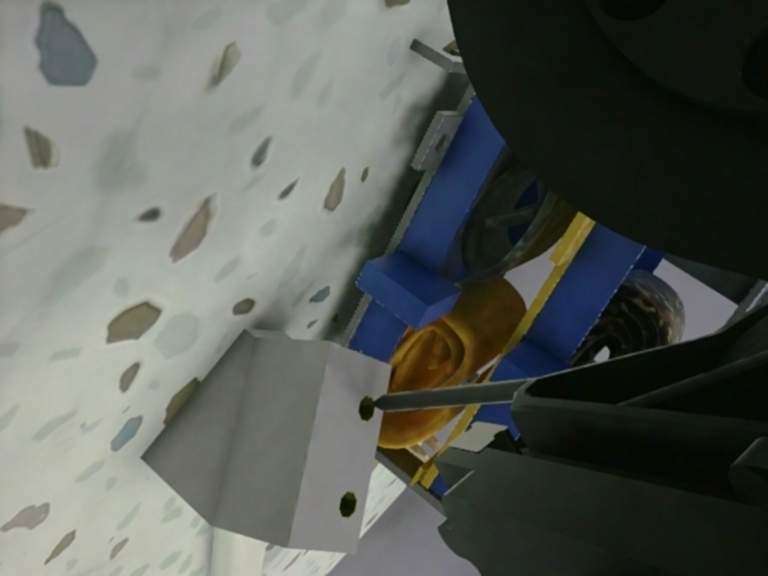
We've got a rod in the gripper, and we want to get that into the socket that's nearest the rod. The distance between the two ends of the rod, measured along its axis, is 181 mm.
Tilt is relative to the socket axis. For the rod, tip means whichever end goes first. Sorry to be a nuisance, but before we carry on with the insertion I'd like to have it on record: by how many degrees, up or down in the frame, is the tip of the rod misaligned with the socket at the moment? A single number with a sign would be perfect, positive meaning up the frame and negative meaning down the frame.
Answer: -7°
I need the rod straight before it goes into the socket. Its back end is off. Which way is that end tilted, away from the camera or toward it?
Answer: Toward the camera.
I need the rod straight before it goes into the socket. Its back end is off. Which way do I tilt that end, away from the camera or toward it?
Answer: Away from the camera.
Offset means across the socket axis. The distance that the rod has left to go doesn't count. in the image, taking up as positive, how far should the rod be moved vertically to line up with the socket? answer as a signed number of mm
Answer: -2 mm
